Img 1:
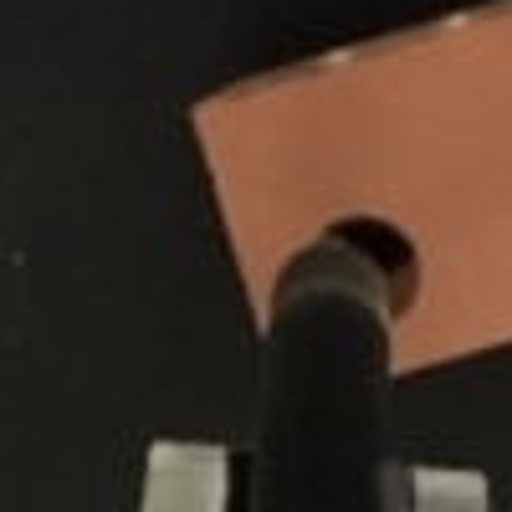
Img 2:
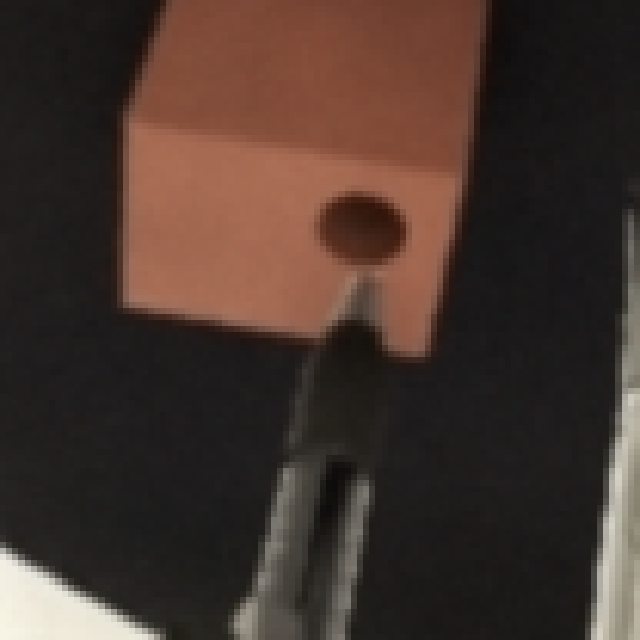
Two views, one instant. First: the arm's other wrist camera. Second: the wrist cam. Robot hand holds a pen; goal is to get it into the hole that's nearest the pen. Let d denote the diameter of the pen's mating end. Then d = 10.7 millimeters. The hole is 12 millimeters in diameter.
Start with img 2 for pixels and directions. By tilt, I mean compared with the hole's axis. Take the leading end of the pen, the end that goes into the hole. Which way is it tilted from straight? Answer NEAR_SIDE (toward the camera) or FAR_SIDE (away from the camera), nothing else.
FAR_SIDE
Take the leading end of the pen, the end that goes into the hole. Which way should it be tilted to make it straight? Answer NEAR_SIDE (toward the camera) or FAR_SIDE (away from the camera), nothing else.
NEAR_SIDE
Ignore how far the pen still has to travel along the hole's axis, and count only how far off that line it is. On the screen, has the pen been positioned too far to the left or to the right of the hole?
It has been positioned too far to the right.
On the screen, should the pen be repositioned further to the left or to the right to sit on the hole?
It should be repositioned further to the left.
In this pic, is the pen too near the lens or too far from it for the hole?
Too far
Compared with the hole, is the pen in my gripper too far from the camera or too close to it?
It's too far from the camera.
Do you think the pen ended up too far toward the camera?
No
